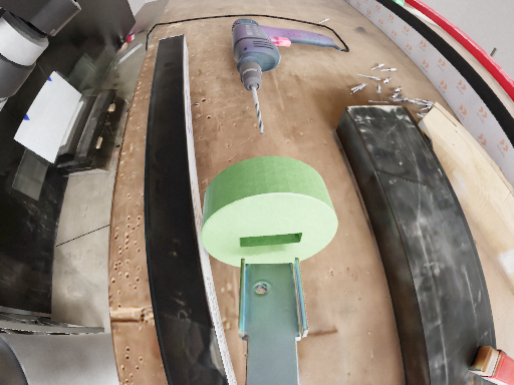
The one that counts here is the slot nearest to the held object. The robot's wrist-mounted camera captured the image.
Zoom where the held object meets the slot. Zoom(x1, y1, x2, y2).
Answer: zoom(160, 175, 370, 385)
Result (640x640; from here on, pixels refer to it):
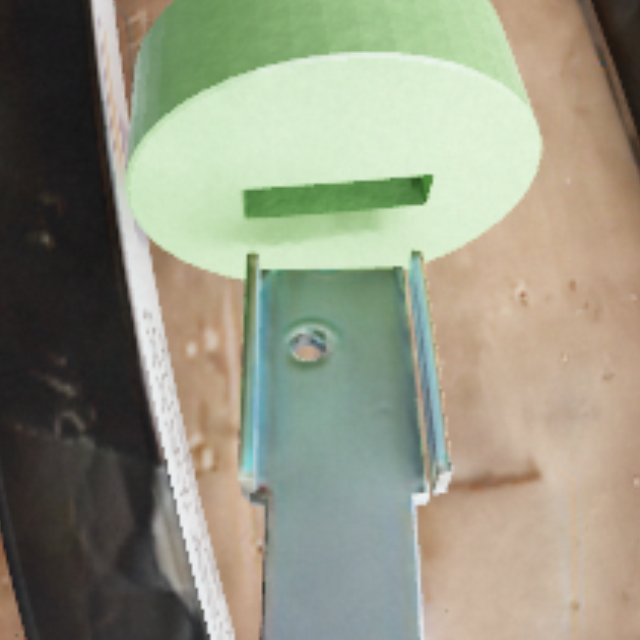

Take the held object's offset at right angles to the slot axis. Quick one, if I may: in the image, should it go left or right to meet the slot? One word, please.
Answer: right
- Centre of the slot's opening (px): [337, 198]
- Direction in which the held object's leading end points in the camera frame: [0.01, -0.55, 0.83]
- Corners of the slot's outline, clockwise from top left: [239, 189], [434, 174], [426, 204], [243, 219]

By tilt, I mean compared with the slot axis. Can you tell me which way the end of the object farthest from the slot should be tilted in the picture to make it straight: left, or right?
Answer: Right

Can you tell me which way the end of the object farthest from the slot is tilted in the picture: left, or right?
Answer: Left
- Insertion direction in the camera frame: [-0.08, -0.73, 0.68]
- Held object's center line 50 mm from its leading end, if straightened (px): [358, 481]

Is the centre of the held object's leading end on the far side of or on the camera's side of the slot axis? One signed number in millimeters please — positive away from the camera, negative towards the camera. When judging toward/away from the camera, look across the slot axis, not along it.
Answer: 11.6

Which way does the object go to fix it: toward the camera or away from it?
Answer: Toward the camera, 11.6 mm.
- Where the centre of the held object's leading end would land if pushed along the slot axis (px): [329, 224]
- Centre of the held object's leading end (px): [333, 263]

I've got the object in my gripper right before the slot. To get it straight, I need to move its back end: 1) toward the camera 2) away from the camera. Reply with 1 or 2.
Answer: 2

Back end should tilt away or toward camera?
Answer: away
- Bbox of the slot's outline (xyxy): [239, 174, 434, 219]
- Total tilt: 14°
